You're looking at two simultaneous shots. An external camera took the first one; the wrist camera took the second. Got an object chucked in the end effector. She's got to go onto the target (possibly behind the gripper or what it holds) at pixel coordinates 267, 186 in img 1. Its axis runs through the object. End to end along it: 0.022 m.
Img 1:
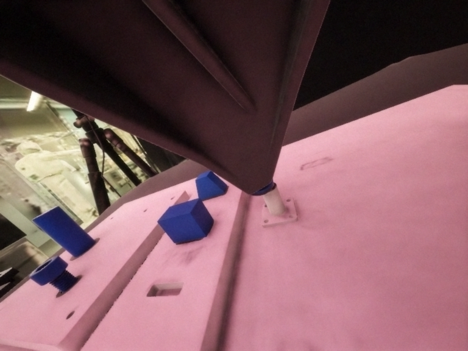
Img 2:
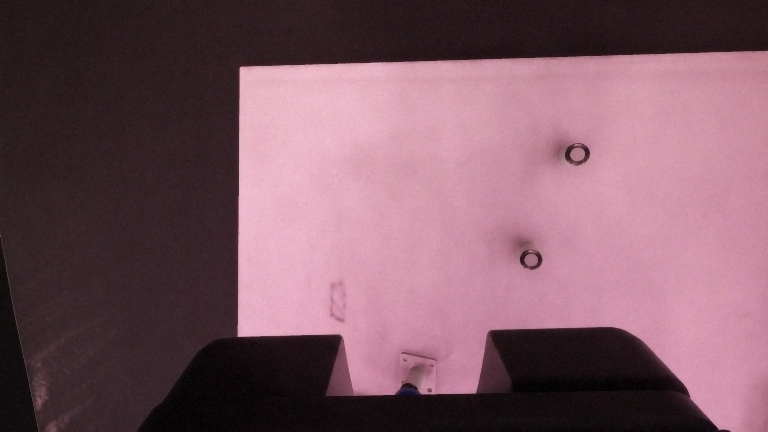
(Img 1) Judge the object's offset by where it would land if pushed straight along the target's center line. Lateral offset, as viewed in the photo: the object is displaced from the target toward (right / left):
Left
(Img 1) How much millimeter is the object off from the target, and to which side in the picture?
4 mm to the left
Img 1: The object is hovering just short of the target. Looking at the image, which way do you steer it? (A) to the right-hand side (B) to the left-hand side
A
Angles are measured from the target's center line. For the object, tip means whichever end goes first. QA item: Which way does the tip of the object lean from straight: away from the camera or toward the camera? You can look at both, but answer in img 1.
The tip leans 16.8° away from the camera.
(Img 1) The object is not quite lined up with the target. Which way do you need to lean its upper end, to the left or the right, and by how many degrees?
To the left, 7.8°
